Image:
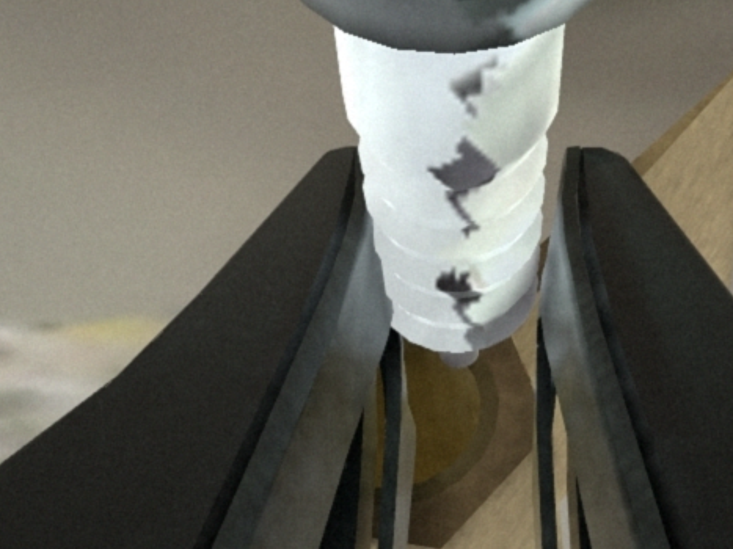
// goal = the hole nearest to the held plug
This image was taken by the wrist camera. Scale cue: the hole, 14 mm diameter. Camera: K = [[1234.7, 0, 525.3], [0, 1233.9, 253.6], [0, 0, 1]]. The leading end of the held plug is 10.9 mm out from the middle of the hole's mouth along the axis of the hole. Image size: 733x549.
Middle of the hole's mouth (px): (394, 409)
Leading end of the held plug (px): (458, 350)
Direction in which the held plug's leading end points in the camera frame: [-0.03, 0.57, 0.82]
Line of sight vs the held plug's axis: 30.6°
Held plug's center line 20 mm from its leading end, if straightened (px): (425, 179)
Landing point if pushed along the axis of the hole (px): (472, 420)

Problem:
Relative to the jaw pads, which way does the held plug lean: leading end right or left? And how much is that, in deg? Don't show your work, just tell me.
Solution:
Left, 0.7°

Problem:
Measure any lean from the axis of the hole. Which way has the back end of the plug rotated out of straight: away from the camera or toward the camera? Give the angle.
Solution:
Toward the camera, 2.0°

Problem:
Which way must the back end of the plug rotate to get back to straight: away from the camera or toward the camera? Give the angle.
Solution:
Away from the camera, 2.0°

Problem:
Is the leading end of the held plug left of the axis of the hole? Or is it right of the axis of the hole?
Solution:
Right

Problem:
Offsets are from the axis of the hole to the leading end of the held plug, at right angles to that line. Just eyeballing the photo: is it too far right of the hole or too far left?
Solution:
It's too far right.

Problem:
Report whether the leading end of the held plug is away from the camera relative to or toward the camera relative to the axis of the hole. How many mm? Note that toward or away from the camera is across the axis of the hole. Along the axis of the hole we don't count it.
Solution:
Toward, 3 mm

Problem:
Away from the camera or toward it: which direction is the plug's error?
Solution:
Toward the camera.

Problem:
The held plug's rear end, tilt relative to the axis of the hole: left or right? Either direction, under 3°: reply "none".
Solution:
Right

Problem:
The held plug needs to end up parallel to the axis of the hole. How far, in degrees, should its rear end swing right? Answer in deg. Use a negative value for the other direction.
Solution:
-4.6
